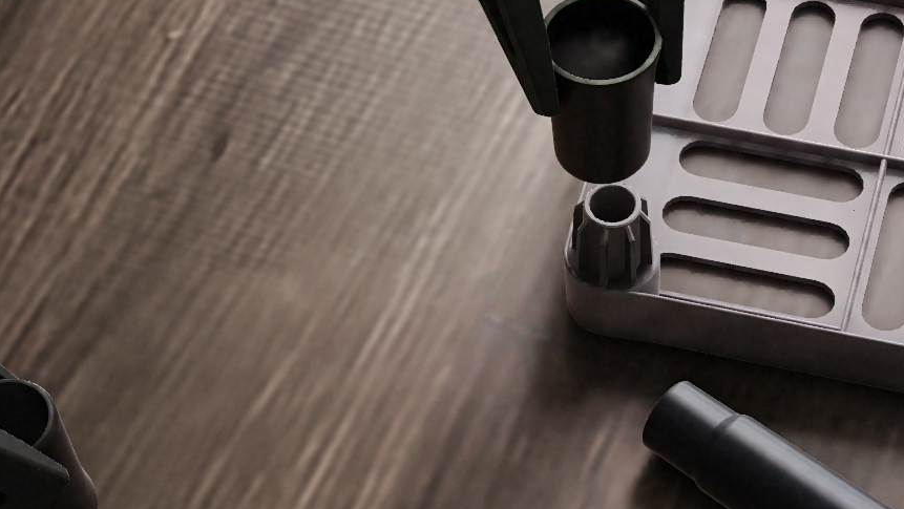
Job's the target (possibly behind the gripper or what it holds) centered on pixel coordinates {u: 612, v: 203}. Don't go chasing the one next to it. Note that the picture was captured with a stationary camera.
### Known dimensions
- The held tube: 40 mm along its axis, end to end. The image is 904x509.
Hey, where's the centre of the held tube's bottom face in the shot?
(602, 149)
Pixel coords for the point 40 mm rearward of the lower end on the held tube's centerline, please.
(599, 36)
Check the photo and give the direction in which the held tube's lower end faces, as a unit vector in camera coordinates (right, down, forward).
[0.04, 0.58, 0.81]
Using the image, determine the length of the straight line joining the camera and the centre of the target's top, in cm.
67.2 cm
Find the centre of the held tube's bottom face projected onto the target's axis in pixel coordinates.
(612, 123)
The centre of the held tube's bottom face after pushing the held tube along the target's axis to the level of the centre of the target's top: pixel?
(602, 228)
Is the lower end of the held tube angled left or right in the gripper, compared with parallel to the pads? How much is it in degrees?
Right, 0.4°
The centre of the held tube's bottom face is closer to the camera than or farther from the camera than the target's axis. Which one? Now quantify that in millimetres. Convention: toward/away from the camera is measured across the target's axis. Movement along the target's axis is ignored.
Closer, 7.8 mm
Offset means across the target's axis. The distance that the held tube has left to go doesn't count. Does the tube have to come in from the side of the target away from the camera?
No
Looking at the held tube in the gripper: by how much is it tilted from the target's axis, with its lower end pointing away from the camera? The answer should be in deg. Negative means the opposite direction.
0.9
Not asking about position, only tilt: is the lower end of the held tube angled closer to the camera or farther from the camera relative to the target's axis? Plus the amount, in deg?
Farther, 0.9°
